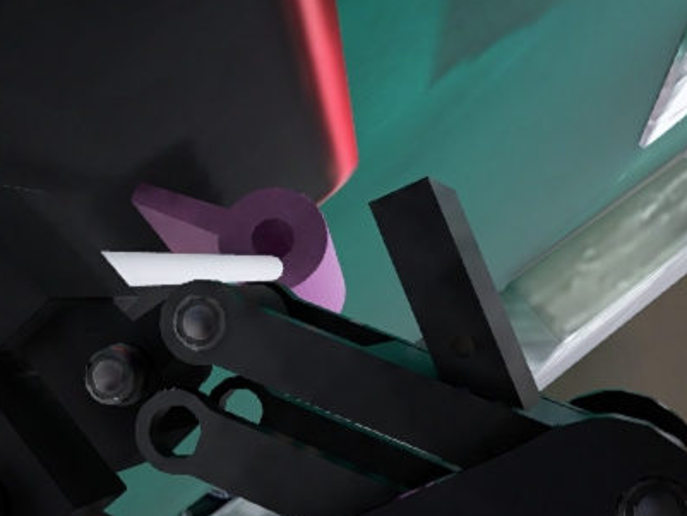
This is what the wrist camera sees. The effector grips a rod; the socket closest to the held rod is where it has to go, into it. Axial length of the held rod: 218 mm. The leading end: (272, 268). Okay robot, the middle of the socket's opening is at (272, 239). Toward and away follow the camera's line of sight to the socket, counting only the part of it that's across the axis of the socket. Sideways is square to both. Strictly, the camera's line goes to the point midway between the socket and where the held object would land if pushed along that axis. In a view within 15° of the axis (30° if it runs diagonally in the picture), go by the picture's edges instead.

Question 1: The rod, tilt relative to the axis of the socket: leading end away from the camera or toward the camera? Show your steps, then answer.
Leading end at (272, 268)
50 mm back along its center line: (166, 269)
If it were straight, that would be at (224, 176)
The difference has a component of 50.9 px toward the camera
At about 6.22 px/mm, that's 50.9 / 6.22 = 8.2 mm
Its tail end leans asin(8.2 / 50) = 9° that way, so its leading end points away from the camera
So: Away
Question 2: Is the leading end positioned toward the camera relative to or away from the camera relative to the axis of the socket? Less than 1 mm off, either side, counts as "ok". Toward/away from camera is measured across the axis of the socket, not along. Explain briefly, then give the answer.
Leading end at (272, 268), socket at (272, 239)
Gap along the axis ≈ 1.6 mm
Pushed straight in, it lands at (273, 270)
Its miss has a component of 28.7 px toward the camera
Scale that way ≈ 4.8 px/mm
Offset = 28.7 / 4.8 = 6.0 mm
So: Toward
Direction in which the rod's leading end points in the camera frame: [0.20, -0.01, 0.98]
